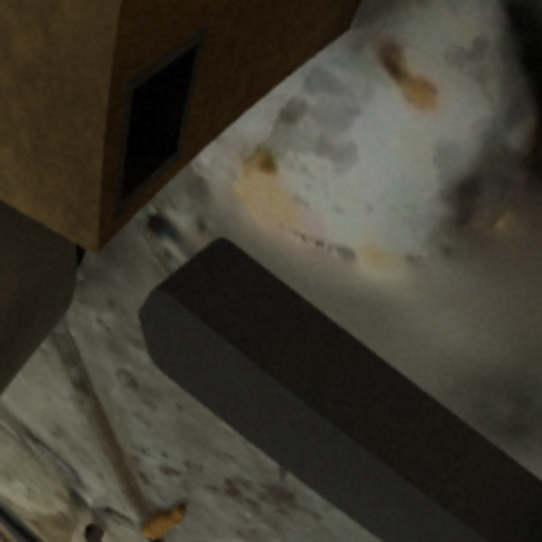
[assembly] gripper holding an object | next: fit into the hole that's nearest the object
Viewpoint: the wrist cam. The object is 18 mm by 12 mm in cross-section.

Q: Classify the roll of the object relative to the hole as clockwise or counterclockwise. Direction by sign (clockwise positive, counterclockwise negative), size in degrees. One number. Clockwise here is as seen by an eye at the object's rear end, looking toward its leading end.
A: -1
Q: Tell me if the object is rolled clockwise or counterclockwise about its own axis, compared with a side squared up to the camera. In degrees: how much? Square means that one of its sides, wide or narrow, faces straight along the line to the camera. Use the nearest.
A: clockwise, 31°
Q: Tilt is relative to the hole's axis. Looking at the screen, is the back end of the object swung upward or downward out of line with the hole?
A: downward
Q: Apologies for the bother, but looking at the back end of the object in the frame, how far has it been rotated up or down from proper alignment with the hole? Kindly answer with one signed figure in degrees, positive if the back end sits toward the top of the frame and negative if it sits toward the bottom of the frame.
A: -8°
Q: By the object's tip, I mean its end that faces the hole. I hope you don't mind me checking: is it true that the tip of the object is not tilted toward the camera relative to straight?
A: Yes
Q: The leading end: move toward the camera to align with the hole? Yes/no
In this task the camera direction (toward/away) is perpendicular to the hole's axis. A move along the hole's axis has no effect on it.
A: yes
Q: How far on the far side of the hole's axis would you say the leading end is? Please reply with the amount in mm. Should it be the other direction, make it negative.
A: 8.0
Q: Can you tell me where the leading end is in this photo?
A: (168, 288)
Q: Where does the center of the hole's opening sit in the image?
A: (157, 123)
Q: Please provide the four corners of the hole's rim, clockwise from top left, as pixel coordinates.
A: (133, 90), (198, 43), (176, 151), (121, 203)
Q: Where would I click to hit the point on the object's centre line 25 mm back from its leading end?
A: (304, 395)
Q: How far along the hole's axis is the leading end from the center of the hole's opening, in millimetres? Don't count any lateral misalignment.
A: 10.6 mm
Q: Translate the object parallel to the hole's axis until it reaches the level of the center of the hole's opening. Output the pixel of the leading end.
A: (109, 254)
